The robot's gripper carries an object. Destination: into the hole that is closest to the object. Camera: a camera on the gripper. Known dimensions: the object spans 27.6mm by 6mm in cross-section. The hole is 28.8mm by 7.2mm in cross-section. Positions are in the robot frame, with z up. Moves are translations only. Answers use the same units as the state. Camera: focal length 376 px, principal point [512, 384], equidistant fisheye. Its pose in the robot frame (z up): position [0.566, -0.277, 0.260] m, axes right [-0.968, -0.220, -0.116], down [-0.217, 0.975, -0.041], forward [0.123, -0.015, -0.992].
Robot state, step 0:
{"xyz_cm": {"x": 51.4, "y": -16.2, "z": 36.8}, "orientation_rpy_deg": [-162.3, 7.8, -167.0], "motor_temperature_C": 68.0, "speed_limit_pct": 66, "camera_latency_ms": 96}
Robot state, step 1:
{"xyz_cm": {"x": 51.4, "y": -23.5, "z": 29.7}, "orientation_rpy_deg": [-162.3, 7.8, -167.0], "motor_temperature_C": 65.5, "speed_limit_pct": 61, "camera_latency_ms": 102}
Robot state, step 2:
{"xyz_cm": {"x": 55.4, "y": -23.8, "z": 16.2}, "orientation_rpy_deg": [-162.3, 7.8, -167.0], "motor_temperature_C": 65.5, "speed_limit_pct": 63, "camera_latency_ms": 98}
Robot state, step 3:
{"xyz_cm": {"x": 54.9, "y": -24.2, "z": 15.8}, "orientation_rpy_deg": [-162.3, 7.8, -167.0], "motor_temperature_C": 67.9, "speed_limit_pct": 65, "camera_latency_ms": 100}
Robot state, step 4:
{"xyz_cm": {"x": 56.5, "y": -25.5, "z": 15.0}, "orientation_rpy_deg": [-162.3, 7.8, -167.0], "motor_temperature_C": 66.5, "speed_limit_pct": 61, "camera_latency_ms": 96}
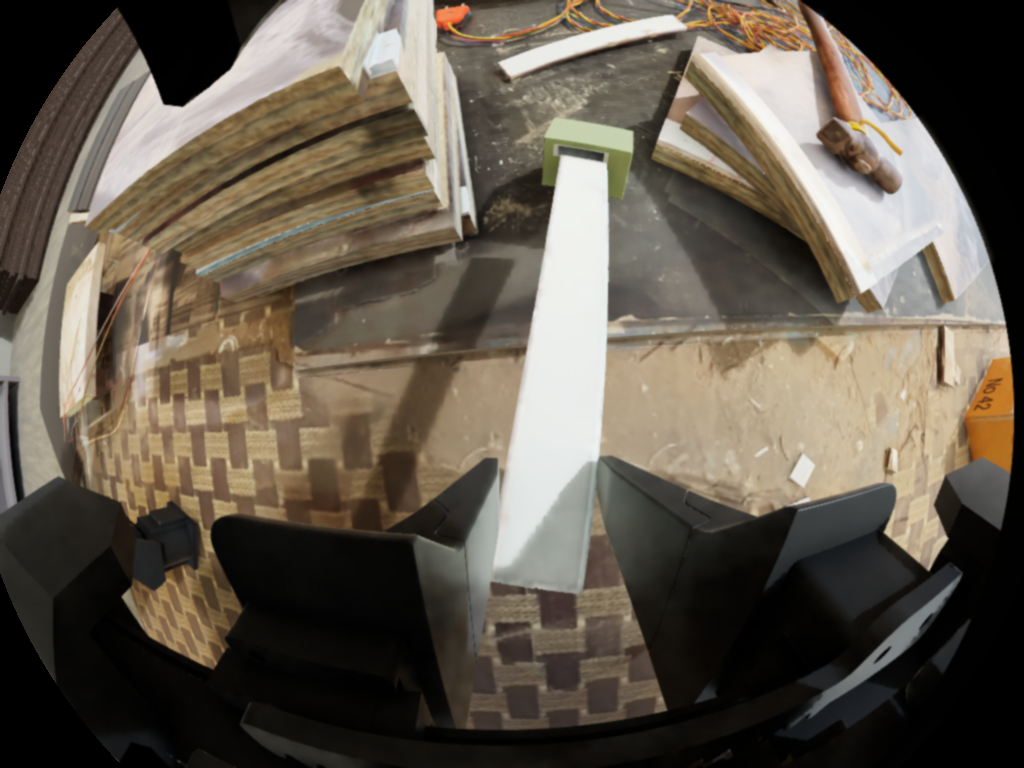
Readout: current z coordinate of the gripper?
15.0 cm

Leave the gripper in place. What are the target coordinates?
{"x": 56.5, "y": -25.5, "z": 15.0}

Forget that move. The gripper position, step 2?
{"x": 55.4, "y": -23.8, "z": 16.2}
